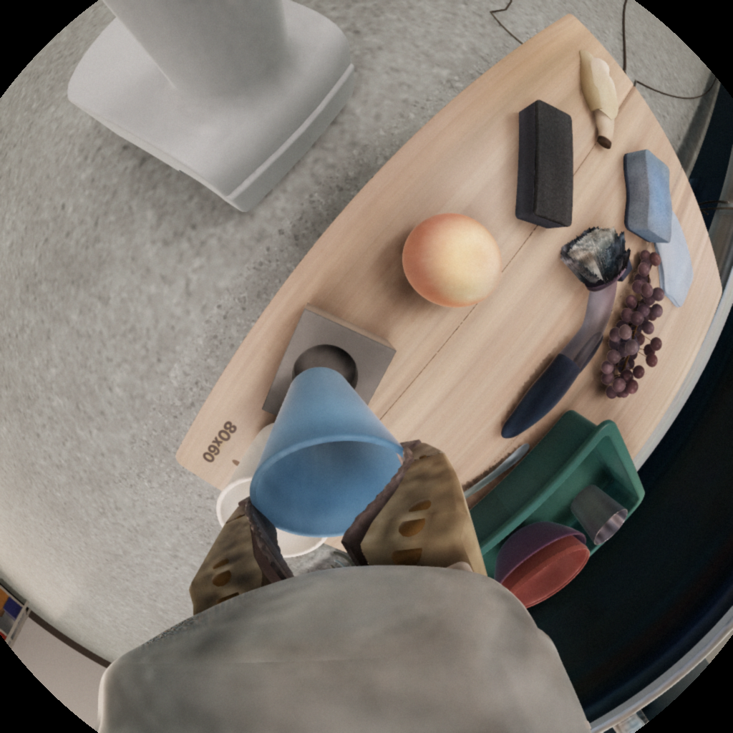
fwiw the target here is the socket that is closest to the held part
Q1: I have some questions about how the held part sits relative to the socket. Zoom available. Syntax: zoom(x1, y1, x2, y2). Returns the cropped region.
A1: zoom(230, 290, 490, 550)
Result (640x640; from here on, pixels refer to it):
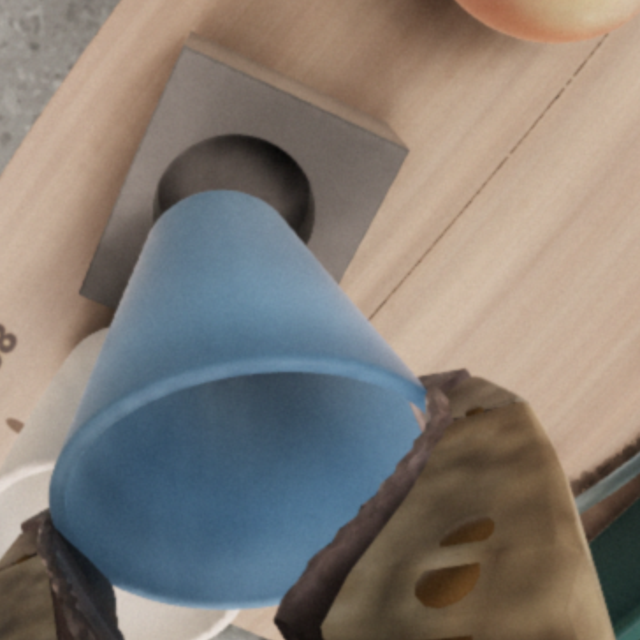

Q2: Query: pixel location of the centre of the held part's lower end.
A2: (218, 249)

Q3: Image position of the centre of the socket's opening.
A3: (233, 214)

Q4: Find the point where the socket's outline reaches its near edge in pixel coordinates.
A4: (236, 134)

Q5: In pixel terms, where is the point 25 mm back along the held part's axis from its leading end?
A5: (226, 303)

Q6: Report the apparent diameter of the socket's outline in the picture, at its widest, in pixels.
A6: 162

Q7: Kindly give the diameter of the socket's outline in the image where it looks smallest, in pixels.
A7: 153

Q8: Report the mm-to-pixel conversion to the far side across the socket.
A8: 3.0

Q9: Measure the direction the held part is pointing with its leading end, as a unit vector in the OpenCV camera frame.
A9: [-0.21, -0.51, 0.84]

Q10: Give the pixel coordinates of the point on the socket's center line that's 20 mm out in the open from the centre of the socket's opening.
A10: (234, 237)

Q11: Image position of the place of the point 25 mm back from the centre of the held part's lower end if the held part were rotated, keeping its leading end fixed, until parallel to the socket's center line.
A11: (216, 285)

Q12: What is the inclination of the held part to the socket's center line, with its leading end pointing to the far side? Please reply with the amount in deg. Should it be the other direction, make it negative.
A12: -13

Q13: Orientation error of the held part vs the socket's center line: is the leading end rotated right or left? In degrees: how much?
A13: 6° left

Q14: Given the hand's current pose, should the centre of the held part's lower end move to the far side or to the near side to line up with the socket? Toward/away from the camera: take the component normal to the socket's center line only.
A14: near side
